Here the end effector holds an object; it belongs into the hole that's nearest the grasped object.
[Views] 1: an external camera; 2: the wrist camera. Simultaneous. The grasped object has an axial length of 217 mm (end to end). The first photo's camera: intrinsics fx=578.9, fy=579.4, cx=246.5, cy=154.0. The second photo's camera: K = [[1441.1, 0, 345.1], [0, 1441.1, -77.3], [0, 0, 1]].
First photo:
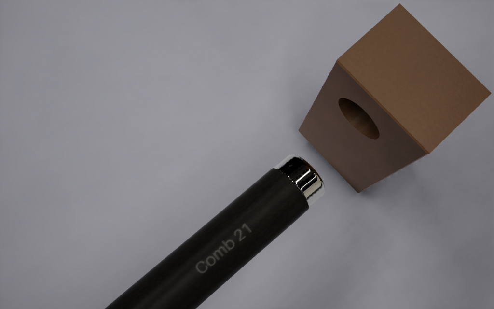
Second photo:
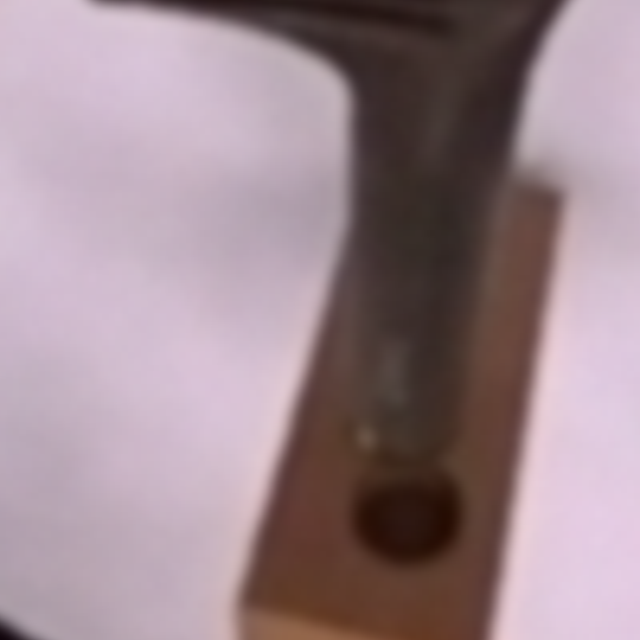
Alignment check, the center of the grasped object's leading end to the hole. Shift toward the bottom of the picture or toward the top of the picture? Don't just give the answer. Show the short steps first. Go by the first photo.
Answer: Leading end at (309, 172), hole at (358, 118)
Gap along the axis ≈ 25.9 mm
Pushed straight in, it lands at (360, 124)
Its miss has a component of 5.8 px toward the bottom of the picture
Scale that way ≈ 2.82 px/mm
Offset = 5.8 / 2.82 = 2.1 mm
=> up

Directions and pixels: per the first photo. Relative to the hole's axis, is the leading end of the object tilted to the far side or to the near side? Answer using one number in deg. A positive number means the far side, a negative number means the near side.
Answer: 7

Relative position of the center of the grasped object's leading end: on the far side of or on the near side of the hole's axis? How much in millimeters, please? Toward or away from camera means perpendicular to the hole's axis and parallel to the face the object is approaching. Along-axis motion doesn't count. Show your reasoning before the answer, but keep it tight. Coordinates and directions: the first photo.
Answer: The first photo: leading end at (309, 172), hole at (358, 118)
The second photo: leading end at (403, 414), hole at (406, 508)
Let g be the gap along the axis, d the offset away from the first photo's camera, and s the offset downward in the first photo
s ≈ 2.0 mm
In the first photo it looks 25.3 mm out along the axis: 0.94 g + 0.34 d = 25.3
In the second photo it looks 13.6 mm out along the axis: 0.42 g + 0.89 d + 0.15 s = 13.6
Solving: g = 25.9 mm, d = 2.7 mm
=> 2.7 mm to the far side

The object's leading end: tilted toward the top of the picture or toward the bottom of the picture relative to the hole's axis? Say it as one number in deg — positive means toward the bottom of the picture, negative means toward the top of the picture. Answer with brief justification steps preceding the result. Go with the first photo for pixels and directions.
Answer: Leading end at (309, 172)
50 mm back along its center line: (199, 266)
If it were straight, that would be at (203, 271)
The difference has a component of 5.9 px toward the top of the picture
At about 3.02 px/mm, that's 5.9 / 3.02 = 2.0 mm
Its back end leans asin(2.0 / 50) = 2° that way, so its leading end points toward the bottom of the picture
=> 2

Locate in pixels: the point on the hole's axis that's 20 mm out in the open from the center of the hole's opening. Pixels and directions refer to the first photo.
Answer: (318, 156)

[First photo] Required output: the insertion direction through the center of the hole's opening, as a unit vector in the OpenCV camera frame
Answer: [0.73, -0.66, 0.16]

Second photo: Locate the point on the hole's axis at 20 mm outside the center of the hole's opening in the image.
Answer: (410, 451)

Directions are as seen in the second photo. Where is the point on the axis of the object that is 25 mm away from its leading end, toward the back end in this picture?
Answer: (410, 349)

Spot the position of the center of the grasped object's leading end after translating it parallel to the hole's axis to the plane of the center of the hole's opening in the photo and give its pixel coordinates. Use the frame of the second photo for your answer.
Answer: (398, 491)
